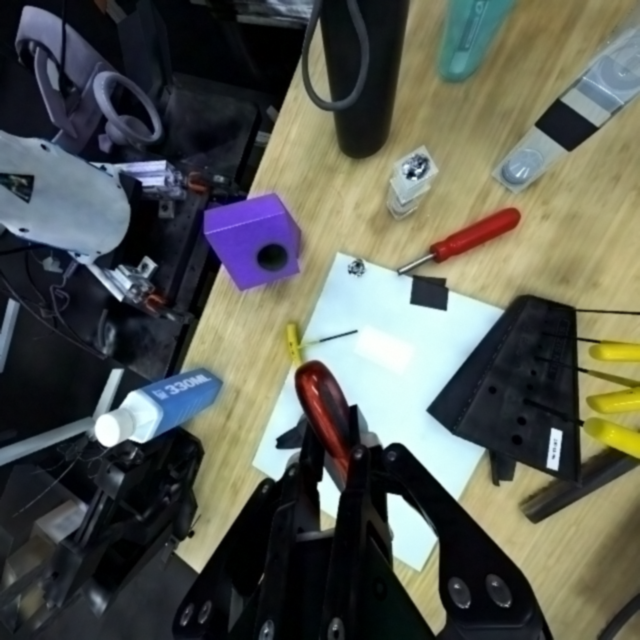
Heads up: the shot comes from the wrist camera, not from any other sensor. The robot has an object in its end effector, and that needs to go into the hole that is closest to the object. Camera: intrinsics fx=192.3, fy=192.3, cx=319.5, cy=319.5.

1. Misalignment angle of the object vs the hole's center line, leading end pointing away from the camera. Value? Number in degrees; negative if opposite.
-39
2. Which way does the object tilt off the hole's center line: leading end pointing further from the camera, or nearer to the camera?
nearer
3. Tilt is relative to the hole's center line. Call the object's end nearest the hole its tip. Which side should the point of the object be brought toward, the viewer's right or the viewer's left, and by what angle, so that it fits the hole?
The viewer's right, 6°
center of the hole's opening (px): (273, 258)
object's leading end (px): (305, 363)
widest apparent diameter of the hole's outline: 30 px
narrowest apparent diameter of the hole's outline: 27 px
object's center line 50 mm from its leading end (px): (332, 420)
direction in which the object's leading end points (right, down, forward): [-0.42, -0.91, -0.08]
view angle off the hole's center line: 34 degrees
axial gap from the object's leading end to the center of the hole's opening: 14.22 cm
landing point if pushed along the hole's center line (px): (270, 258)
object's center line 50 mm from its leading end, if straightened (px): (329, 434)
